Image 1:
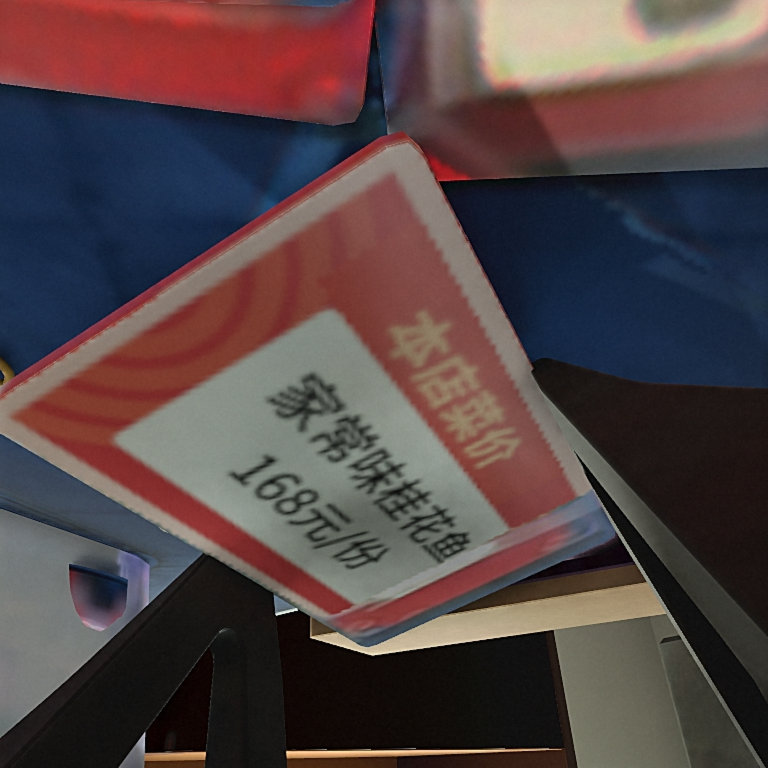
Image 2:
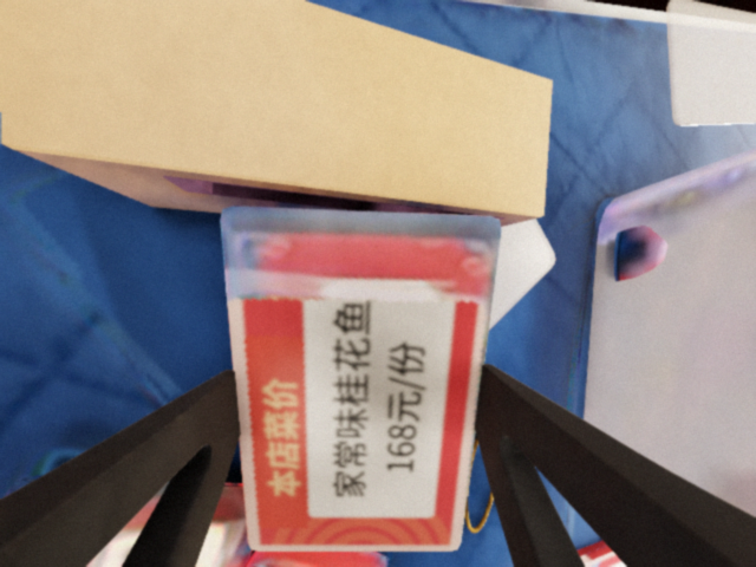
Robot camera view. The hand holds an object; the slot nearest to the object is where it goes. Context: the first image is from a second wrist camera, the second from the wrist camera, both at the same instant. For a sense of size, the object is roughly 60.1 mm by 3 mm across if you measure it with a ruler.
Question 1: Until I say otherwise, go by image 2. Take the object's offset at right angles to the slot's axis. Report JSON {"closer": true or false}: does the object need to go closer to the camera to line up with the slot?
{"closer": false}
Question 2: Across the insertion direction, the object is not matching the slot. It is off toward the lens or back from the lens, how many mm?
Toward the lens, 5.1 mm.
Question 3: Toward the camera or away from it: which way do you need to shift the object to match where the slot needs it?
Away
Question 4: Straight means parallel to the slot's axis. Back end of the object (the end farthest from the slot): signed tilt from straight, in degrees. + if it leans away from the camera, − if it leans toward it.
9°
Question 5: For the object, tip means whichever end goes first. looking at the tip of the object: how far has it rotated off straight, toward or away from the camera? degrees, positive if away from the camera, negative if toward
-9°
